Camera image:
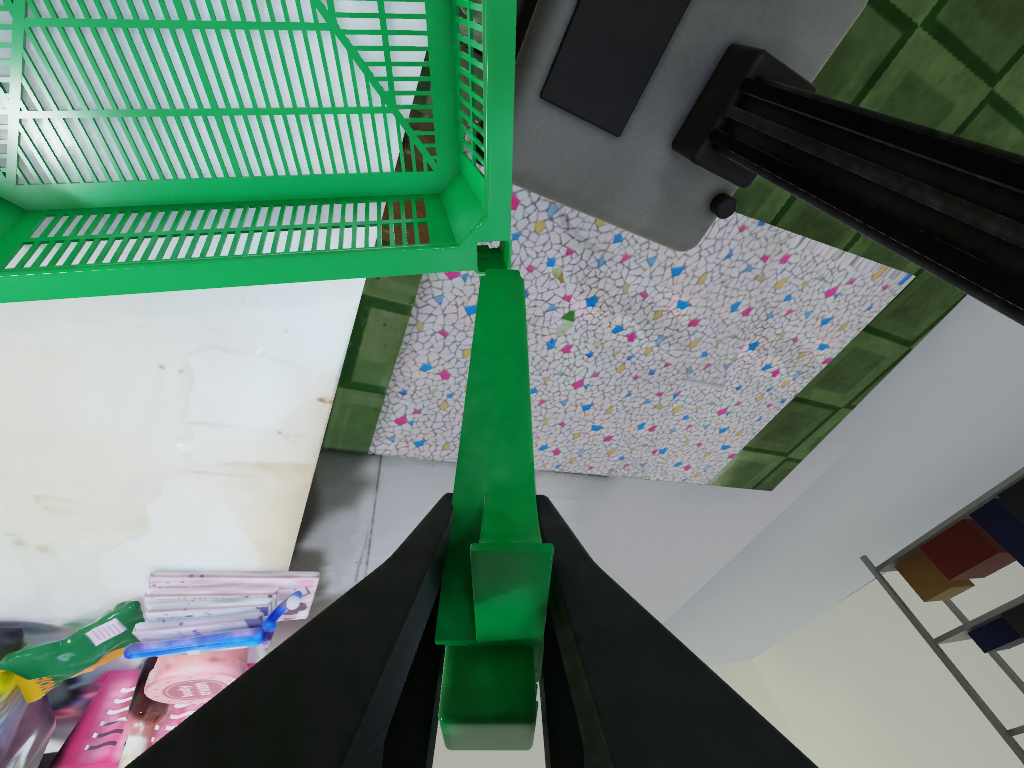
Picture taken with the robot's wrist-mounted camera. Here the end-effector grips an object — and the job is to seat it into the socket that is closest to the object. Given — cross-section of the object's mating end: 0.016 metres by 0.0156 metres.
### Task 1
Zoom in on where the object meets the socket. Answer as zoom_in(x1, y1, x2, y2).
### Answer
zoom_in(460, 190, 610, 340)
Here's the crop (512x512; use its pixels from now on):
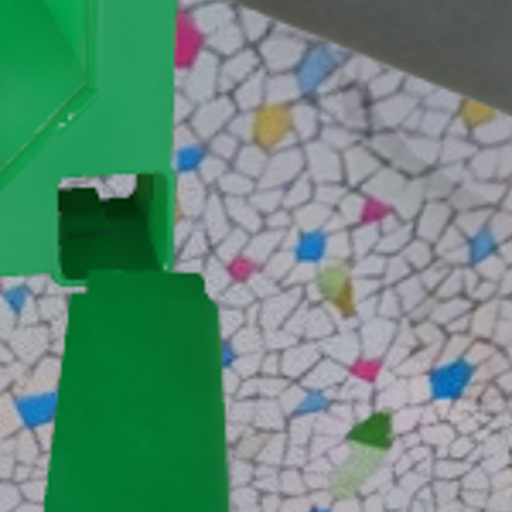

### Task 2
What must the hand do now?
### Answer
Tilt the object's back end 9 degrees right and 8 degrees farther from the camera, pivoting on its leading end. Shift the object 0.8 mm closer to the camera. Then slide it straight in.
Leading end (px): [146, 324]
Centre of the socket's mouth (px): [112, 226]
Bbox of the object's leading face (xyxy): [88, 269, 205, 377]
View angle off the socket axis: 28 degrees
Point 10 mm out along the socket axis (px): [124, 258]
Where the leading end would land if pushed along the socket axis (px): [114, 231]
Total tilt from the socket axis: 12 degrees
